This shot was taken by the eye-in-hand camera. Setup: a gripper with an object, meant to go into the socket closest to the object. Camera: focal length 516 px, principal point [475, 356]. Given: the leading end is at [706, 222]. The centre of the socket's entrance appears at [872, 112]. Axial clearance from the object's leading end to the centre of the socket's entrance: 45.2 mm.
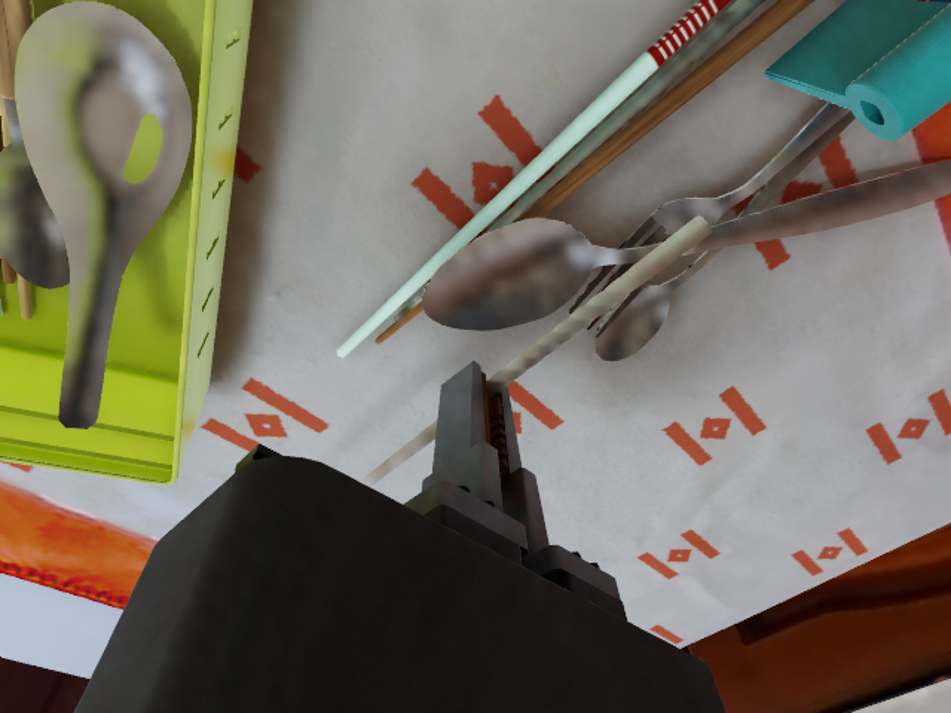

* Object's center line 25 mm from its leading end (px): [629, 281]
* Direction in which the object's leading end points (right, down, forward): [0.72, -0.58, -0.37]
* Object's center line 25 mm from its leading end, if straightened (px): [630, 282]
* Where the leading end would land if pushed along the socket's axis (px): [872, 92]
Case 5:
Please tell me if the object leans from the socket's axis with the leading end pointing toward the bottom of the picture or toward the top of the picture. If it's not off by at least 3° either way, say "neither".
neither
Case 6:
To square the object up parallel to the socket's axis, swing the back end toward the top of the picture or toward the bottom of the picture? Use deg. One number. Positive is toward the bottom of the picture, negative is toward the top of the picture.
1
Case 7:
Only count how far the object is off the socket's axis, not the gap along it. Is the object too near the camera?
Yes
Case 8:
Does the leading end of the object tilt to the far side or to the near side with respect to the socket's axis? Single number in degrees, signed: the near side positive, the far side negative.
0
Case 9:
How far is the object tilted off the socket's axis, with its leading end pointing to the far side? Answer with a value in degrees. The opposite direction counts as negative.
0
